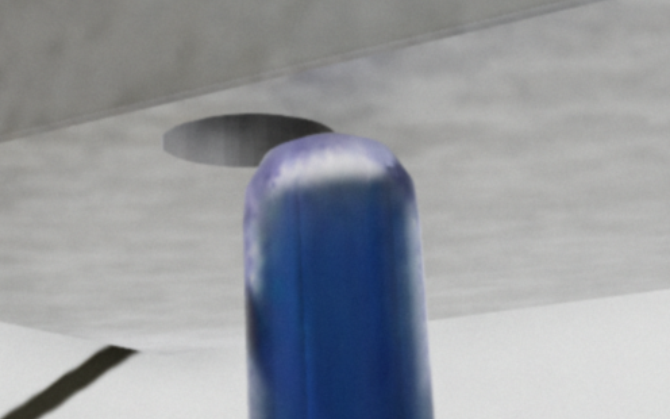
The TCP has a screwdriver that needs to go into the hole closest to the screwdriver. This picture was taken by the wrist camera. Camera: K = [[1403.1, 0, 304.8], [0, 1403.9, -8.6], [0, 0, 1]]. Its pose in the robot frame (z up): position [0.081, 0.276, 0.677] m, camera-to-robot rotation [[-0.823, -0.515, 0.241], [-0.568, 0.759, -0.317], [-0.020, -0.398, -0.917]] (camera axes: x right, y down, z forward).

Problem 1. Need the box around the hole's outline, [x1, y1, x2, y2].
[161, 113, 336, 167]
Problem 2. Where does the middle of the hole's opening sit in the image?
(249, 142)
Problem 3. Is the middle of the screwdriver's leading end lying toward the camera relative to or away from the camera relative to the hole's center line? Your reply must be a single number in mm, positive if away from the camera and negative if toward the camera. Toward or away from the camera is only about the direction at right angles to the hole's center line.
-9.6
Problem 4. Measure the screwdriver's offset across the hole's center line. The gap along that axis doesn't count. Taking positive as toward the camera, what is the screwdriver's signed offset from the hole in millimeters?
+9.6 mm
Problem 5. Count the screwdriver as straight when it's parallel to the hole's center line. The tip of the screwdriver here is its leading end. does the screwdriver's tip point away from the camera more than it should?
yes
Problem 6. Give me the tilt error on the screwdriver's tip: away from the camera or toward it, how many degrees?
Away from the camera, 4°
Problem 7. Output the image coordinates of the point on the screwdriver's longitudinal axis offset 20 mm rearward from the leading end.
(339, 386)
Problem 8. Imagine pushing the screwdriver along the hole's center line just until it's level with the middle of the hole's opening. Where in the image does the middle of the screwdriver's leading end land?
(325, 106)
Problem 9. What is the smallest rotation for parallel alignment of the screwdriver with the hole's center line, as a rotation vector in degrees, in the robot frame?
[-3, -2, -1]
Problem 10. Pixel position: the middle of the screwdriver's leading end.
(327, 145)
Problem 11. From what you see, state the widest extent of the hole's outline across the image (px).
176 px
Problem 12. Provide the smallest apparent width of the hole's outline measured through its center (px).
54 px
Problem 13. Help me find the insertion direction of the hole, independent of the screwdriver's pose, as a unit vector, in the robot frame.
[0.59, -0.81, 0.00]
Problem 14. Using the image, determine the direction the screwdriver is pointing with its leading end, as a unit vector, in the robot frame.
[0.60, -0.80, -0.07]
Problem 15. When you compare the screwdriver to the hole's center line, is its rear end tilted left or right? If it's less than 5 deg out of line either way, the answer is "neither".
neither
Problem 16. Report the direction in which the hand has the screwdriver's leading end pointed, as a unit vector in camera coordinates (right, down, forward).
[-0.04, -0.89, 0.46]
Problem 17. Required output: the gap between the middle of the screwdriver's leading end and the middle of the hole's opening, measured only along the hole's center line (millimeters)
3.5 mm
